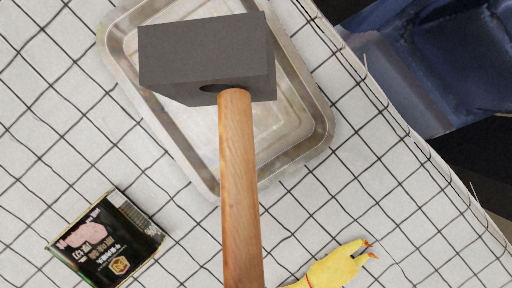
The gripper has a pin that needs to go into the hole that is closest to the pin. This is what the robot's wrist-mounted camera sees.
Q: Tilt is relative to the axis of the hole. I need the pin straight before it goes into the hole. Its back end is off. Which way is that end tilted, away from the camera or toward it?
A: Toward the camera.

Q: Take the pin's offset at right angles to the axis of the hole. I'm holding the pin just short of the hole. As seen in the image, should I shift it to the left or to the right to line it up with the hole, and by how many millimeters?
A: To the left, 12.8 mm
